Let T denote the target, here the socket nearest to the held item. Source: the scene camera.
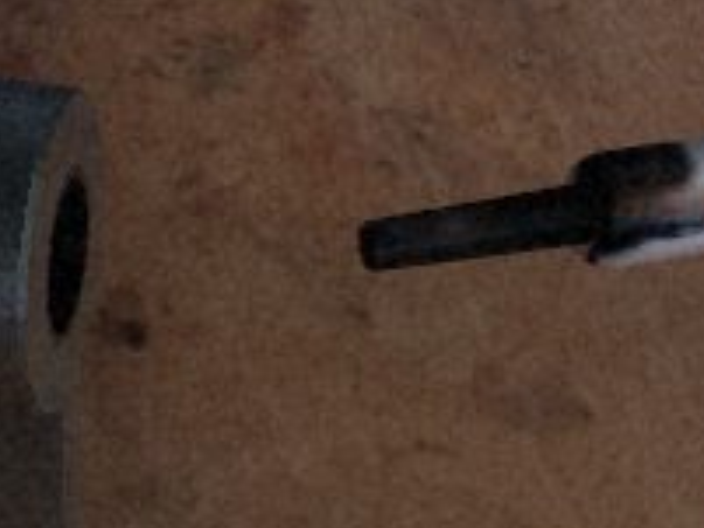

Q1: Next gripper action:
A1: Tilt the held item's tail end 16 degrees toward the bottom of the picture and 16 degrees nearer to the camera, pivoting on its leading end. Move the held item 3.9 mm toward the bottom of the picture. Then push it straight in.
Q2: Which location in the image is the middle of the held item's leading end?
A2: [361, 247]
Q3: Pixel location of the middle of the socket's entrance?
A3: [68, 256]
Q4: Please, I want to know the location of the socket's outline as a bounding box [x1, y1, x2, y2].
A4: [48, 176, 87, 335]
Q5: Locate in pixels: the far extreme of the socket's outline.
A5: [85, 257]
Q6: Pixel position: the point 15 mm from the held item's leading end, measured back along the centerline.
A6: [542, 219]
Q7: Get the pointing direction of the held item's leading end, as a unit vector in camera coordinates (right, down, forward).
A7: [-0.96, 0.19, -0.20]
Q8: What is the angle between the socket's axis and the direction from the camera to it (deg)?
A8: 78 degrees
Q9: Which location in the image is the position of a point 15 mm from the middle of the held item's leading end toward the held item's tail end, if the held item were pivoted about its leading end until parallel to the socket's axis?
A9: [555, 275]
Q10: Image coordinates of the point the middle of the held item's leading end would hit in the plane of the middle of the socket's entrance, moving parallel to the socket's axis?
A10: [74, 206]
